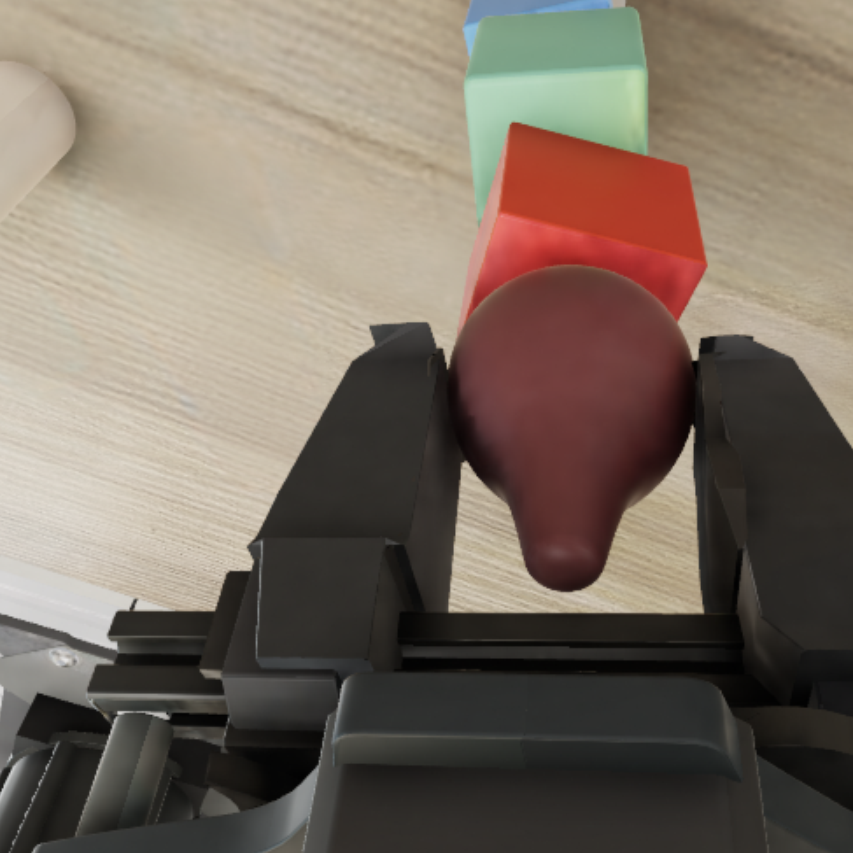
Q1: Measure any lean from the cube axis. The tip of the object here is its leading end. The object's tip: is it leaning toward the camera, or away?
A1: away
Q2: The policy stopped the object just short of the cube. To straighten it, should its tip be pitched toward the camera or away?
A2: Its tip should be pitched toward the camera.
